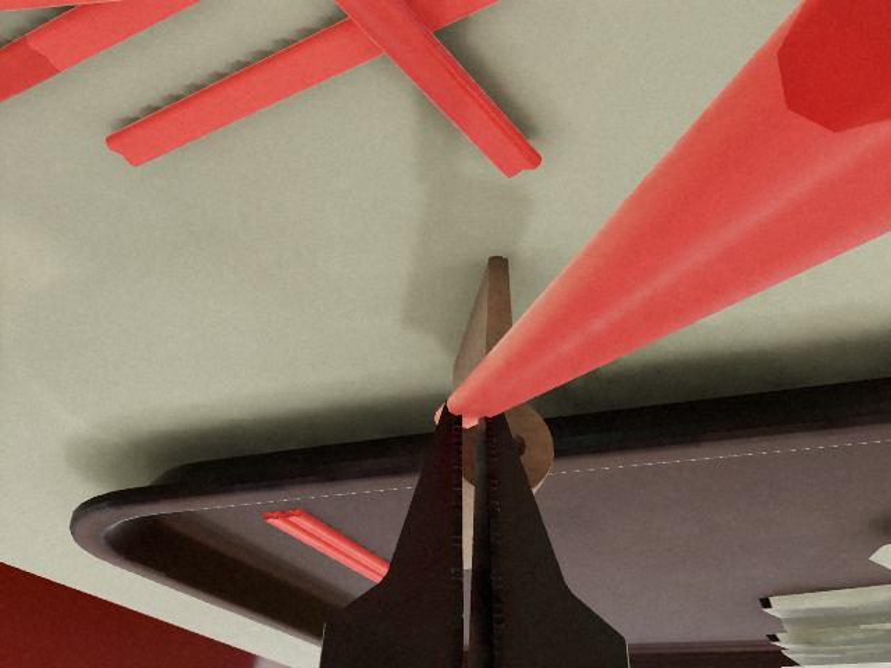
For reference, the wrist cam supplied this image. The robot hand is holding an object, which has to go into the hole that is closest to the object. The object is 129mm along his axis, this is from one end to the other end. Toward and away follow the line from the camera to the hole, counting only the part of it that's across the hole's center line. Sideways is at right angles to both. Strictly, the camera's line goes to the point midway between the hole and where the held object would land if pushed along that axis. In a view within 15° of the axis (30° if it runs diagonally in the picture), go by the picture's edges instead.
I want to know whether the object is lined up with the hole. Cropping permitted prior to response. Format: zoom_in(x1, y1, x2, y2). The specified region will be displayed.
zoom_in(300, 250, 570, 520)
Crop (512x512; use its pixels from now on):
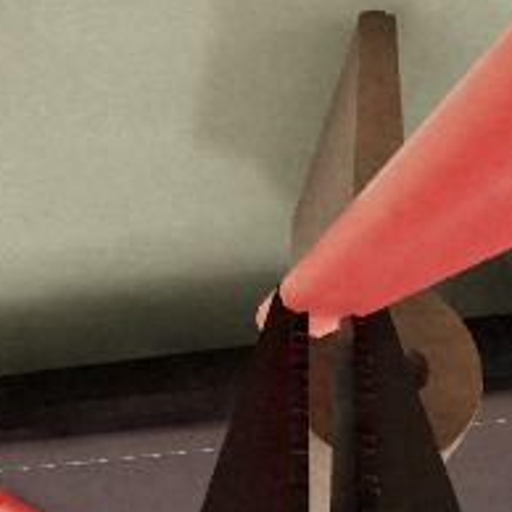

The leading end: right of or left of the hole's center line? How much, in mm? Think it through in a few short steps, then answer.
Leading end at (294, 319), hole at (382, 367)
Gap along the axis ≈ 1.5 mm
Pushed straight in, it lands at (292, 326)
Its miss has a component of 99.7 px left
Scale that way ≈ 11.84 px/mm
Offset = 99.7 / 11.84 = 8.4 mm
Answer: left, 8.4 mm

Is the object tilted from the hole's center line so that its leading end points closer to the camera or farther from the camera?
farther

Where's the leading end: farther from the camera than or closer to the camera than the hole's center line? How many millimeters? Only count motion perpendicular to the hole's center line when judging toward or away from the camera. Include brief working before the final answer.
Leading end at (294, 319), hole at (382, 367)
Gap along the axis ≈ 1.5 mm
Pushed straight in, it lands at (292, 326)
Its miss has a component of 0.1 px farther from the camera
Scale that way ≈ 10.73 px/mm
Offset = 0.1 / 10.73 = 0.0 mm
Answer: 0.0 mm

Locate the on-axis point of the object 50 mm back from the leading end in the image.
(360, 272)

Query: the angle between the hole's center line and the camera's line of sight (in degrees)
25°

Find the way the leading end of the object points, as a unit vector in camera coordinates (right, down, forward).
[-0.06, 0.15, 0.99]

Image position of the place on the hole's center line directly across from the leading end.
(386, 361)
